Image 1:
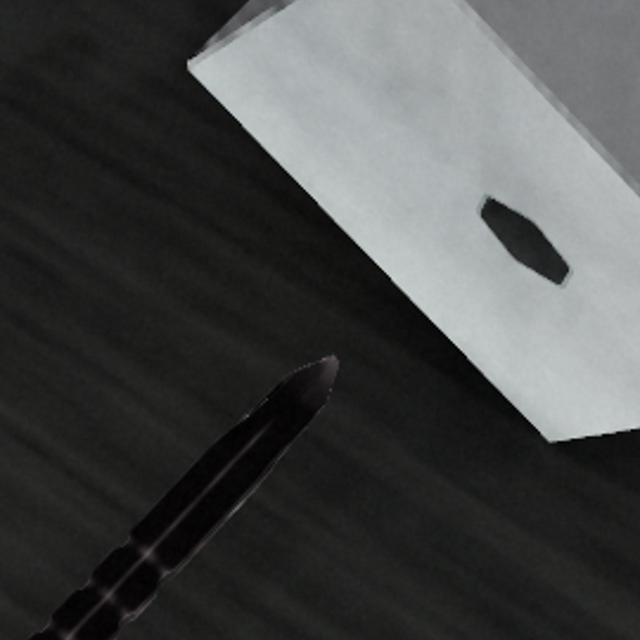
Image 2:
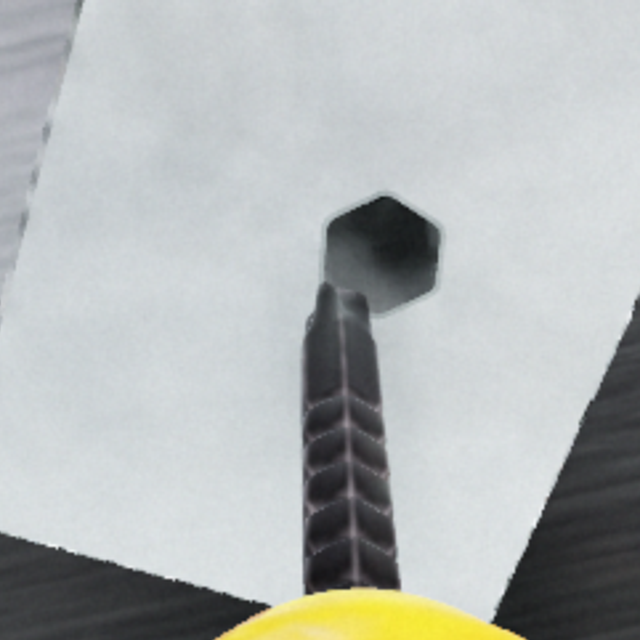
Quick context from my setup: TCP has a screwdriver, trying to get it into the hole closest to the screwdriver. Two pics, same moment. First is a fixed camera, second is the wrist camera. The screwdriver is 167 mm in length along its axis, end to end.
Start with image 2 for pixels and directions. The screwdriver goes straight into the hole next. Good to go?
No. Swing the screwdriver's back end 3° farther from the camera, pivoting on its leading end. Shift the screwdriver 4 mm right and 7 mm farther from the camera. Then push it straight in.
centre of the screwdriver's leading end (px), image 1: (334,358)
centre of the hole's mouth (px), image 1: (524,241)
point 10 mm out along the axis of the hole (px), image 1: (455,315)
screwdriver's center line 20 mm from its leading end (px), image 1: (188,515)
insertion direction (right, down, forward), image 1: [0.65, -0.68, 0.35]
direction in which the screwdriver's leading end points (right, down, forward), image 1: [0.63, -0.67, 0.40]
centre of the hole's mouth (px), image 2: (381,256)
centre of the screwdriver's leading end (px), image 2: (335,292)
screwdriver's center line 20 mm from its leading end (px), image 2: (340,394)
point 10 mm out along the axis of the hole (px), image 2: (385,301)
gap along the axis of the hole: 23 mm
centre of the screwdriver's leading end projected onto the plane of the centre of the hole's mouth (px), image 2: (333,188)
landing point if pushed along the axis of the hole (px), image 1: (495,187)
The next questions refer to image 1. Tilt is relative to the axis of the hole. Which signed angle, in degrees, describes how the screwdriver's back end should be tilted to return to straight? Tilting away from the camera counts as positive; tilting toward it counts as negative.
+3°
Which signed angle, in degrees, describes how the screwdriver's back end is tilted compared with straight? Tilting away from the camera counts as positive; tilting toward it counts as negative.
-3°
